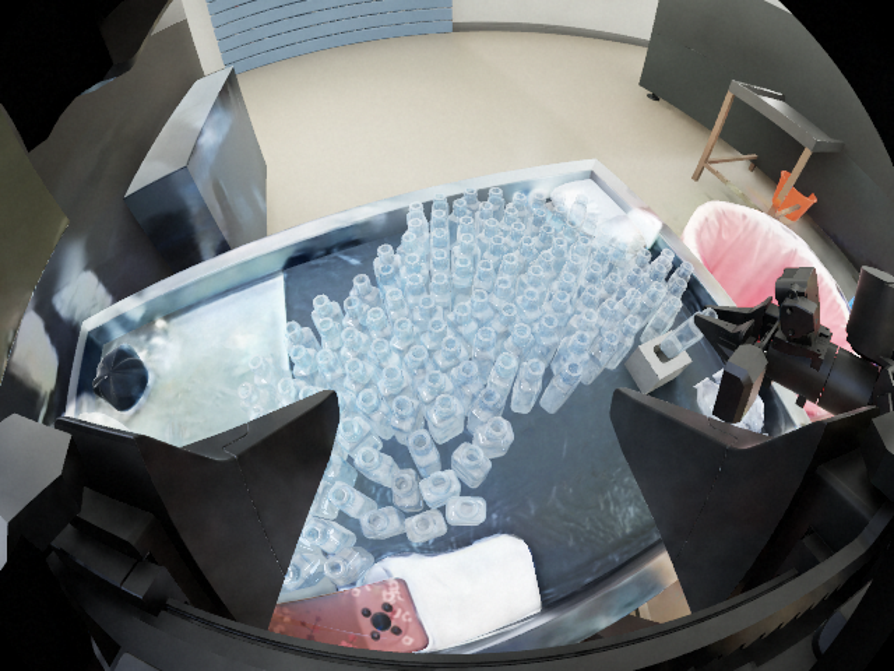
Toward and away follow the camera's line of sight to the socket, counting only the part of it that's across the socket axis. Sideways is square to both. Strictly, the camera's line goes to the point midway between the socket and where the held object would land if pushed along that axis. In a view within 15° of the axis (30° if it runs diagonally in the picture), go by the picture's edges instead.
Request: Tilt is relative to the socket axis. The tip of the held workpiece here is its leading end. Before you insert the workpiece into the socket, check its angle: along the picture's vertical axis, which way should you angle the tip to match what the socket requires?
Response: Down
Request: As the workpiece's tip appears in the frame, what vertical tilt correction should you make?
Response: Tip tilted down
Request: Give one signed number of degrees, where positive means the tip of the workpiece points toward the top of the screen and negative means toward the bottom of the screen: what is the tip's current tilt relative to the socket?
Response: 9
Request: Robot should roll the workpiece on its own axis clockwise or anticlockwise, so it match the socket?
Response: clockwise
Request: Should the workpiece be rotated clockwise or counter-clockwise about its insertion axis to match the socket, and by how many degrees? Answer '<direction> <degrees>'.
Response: clockwise 15
